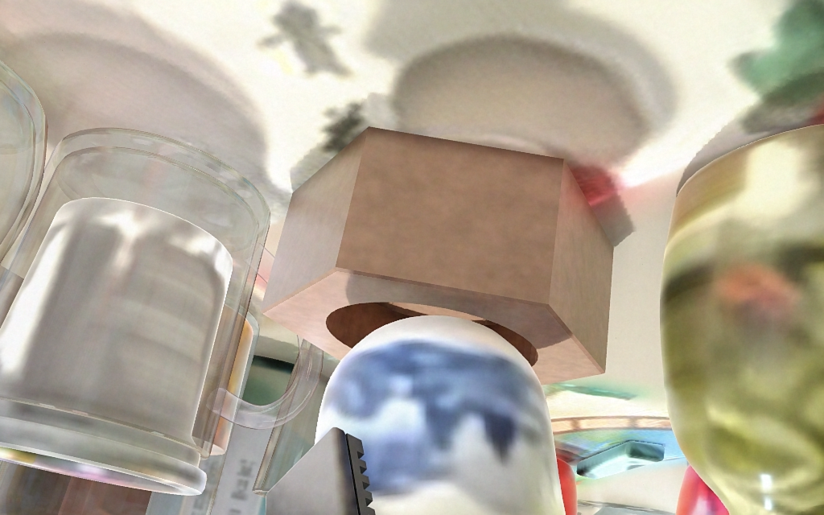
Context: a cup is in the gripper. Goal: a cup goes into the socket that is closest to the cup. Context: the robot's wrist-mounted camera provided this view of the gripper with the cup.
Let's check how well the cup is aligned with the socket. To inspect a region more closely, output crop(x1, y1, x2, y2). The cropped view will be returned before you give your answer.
crop(210, 95, 630, 515)
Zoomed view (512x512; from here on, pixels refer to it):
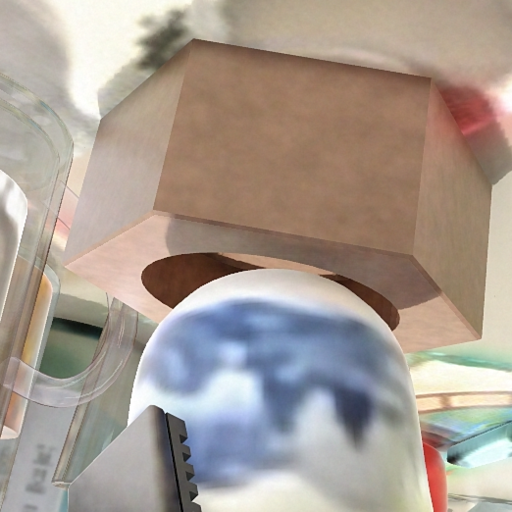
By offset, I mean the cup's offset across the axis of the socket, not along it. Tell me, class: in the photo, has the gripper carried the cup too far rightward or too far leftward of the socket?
It has carried it too far rightward.
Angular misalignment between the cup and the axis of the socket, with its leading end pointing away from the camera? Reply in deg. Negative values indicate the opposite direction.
17
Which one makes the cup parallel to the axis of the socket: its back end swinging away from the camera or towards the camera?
away
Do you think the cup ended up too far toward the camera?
Yes
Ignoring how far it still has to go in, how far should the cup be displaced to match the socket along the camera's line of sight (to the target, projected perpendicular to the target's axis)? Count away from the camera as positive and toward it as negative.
+14.1 mm
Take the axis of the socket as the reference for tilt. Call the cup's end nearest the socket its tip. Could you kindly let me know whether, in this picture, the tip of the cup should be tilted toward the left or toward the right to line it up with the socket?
The tip should be tilted toward the right.
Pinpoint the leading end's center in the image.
(272, 319)
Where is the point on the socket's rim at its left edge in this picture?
(141, 280)
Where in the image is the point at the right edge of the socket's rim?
(398, 325)
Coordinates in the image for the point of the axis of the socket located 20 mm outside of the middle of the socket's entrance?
(254, 385)
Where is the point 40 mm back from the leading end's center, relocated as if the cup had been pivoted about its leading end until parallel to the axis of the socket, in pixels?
(241, 507)
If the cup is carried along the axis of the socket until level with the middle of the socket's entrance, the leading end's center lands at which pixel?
(278, 285)
